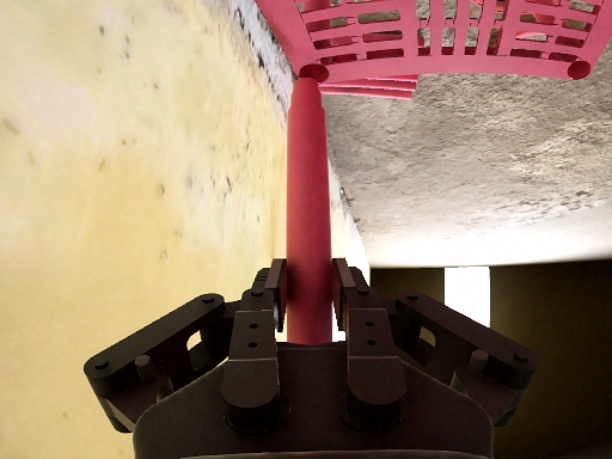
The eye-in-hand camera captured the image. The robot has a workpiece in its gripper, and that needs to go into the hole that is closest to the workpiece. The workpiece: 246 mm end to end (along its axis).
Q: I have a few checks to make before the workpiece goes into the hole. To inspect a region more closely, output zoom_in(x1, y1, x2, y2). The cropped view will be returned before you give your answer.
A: zoom_in(240, 40, 380, 180)
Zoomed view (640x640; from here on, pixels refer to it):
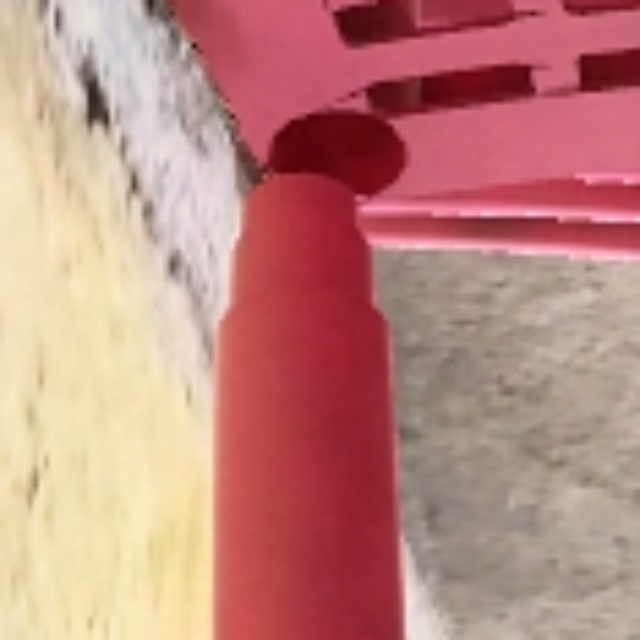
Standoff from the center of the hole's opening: 10.7 mm
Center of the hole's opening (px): [338, 155]
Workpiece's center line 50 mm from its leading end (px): [306, 488]
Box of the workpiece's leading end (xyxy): [240, 172, 360, 249]

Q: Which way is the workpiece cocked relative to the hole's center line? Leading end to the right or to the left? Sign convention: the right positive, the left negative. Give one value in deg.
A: -3.3

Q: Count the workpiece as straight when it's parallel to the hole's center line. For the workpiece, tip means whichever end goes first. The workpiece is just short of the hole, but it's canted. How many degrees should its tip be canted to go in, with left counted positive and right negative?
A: -3.3°
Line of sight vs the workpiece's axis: 47.9°

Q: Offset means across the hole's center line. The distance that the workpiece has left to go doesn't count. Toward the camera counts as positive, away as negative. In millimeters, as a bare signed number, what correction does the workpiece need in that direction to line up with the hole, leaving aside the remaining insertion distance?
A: 2.0

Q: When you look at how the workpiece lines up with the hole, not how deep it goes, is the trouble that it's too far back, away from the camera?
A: Yes
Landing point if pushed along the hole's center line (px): [303, 161]
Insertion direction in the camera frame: [0.04, -0.97, 0.22]
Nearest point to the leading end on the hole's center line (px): [336, 205]

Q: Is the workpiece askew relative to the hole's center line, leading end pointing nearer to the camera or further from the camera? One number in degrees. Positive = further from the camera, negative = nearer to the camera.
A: 2.0

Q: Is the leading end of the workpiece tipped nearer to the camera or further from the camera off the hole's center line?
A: Further
